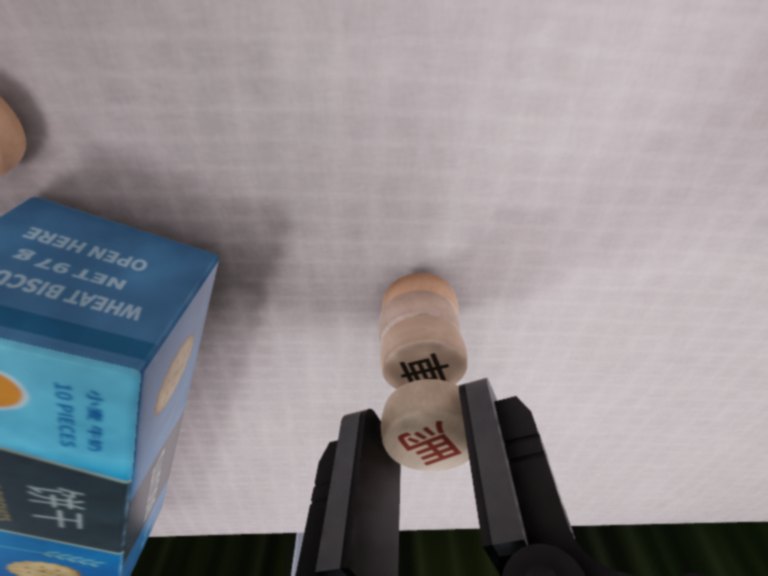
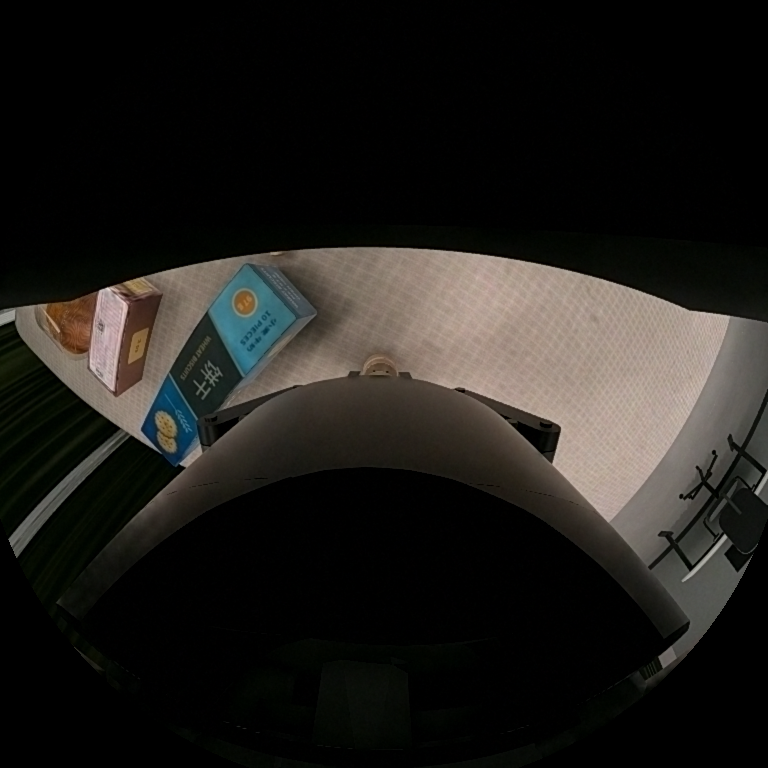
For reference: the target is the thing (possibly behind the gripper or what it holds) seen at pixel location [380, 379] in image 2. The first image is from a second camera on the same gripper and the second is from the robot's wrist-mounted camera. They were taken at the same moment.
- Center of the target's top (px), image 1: (424, 370)
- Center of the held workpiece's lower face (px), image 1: (429, 409)
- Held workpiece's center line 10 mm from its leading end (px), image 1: (431, 442)
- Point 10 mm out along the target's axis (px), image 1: (428, 401)
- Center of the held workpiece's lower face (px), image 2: (379, 388)
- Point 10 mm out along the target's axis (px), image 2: (380, 384)
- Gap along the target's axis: 10.9 mm
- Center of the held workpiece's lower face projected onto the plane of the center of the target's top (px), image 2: (379, 382)
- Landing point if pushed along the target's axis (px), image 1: (425, 376)

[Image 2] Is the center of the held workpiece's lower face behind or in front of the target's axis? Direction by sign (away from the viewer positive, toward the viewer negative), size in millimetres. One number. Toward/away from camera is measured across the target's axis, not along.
2.5

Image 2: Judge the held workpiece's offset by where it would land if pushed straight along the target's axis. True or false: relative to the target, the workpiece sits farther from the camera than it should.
True

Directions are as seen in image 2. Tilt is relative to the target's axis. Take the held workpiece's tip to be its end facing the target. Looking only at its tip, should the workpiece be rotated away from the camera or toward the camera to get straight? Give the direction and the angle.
Toward the camera, 8°

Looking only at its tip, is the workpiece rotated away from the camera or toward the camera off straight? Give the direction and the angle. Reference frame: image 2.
Away from the camera, 8°

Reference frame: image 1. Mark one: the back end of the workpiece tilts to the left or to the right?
left

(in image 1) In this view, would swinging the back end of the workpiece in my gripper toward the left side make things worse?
Yes
